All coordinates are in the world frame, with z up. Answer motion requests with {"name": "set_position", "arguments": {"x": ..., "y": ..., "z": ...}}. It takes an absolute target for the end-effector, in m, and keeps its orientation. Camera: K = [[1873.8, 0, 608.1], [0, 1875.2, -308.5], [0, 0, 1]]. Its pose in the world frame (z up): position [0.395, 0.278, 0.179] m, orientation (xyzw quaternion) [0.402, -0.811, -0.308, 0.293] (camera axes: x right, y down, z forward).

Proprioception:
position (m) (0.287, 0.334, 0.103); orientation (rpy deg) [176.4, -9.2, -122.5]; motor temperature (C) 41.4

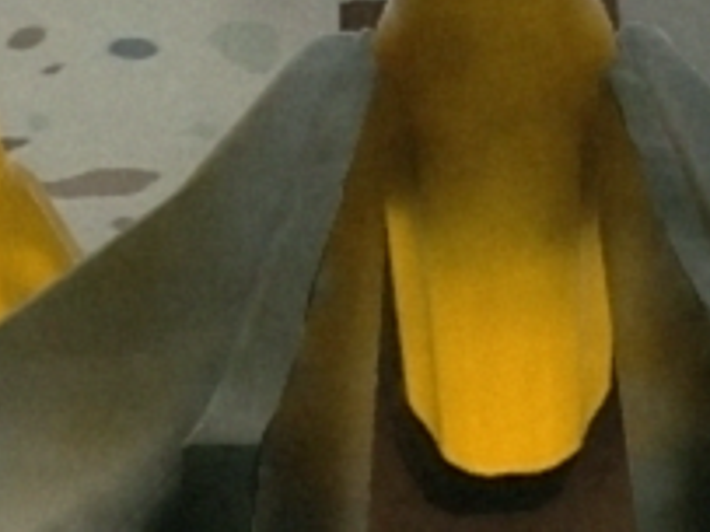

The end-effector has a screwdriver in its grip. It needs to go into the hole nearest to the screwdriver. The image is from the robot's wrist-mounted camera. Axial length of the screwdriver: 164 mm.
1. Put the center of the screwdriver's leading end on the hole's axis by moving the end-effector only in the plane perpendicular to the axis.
{"name": "set_position", "arguments": {"x": 0.288, "y": 0.336, "z": 0.103}}
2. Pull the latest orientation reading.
[176.4, -9.2, -122.5]
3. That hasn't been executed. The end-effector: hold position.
{"name": "set_position", "arguments": {"x": 0.287, "y": 0.334, "z": 0.103}}
